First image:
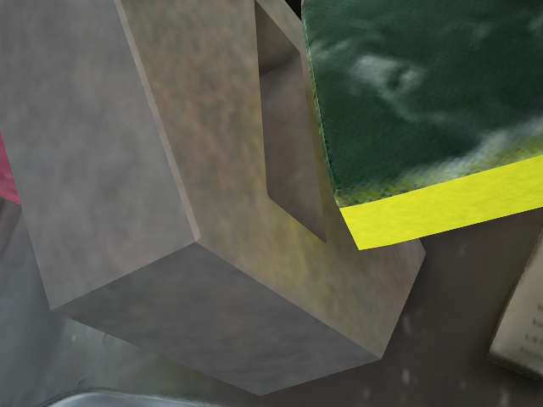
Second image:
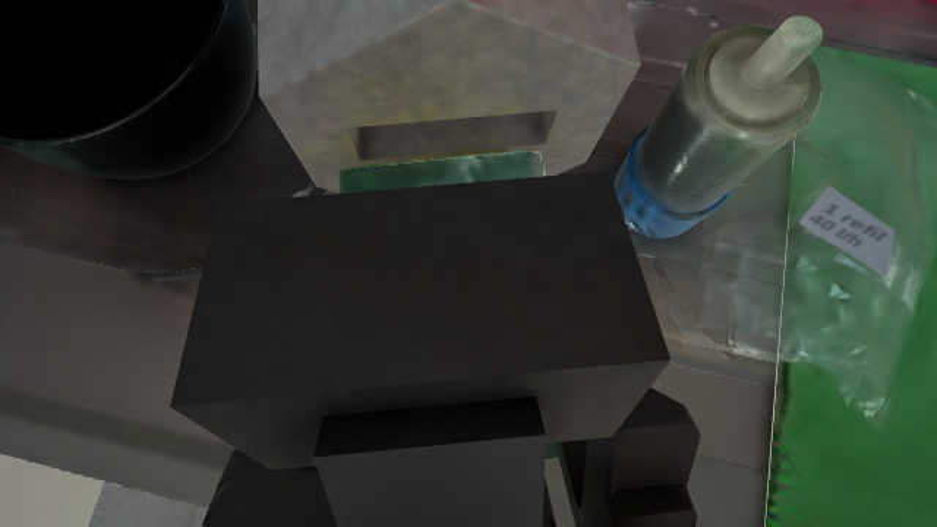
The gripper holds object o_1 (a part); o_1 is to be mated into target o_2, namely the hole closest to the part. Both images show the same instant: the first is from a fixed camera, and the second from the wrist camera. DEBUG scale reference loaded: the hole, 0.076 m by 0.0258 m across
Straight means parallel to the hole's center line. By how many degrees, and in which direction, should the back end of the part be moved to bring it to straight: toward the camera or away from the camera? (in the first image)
9.9°, toward the camera

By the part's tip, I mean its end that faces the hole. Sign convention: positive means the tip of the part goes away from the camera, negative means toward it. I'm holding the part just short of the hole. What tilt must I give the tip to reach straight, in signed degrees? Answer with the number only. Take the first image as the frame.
9.9

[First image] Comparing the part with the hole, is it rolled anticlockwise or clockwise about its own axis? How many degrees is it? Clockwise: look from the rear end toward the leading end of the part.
Clockwise, 0.8°

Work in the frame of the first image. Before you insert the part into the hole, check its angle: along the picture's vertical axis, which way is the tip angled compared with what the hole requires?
Up

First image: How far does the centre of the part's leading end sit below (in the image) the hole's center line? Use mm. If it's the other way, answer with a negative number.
5.7

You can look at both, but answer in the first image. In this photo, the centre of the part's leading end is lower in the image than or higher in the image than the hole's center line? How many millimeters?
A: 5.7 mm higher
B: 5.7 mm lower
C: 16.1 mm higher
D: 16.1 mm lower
B

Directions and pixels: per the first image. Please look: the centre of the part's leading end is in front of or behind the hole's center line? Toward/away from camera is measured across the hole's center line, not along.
In front

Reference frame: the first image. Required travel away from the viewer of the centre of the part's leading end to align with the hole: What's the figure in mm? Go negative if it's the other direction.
3.4
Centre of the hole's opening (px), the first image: [287, 109]
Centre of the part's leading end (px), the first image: [323, 114]
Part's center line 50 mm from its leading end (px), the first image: [520, 51]
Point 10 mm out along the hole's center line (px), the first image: [317, 92]
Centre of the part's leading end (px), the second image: [440, 163]
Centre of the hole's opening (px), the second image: [453, 136]
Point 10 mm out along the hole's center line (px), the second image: [456, 160]
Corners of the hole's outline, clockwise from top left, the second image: [347, 127], [558, 109], [545, 144], [360, 160]
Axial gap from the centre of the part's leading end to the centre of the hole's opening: 9.8 mm
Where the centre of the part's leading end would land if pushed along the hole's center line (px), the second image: [437, 140]
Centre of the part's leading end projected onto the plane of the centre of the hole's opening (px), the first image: [293, 130]

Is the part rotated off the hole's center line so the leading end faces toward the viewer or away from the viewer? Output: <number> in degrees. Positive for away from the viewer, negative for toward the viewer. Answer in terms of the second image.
-14.5

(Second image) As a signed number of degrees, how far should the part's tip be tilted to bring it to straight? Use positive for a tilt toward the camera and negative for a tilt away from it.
-14.5°
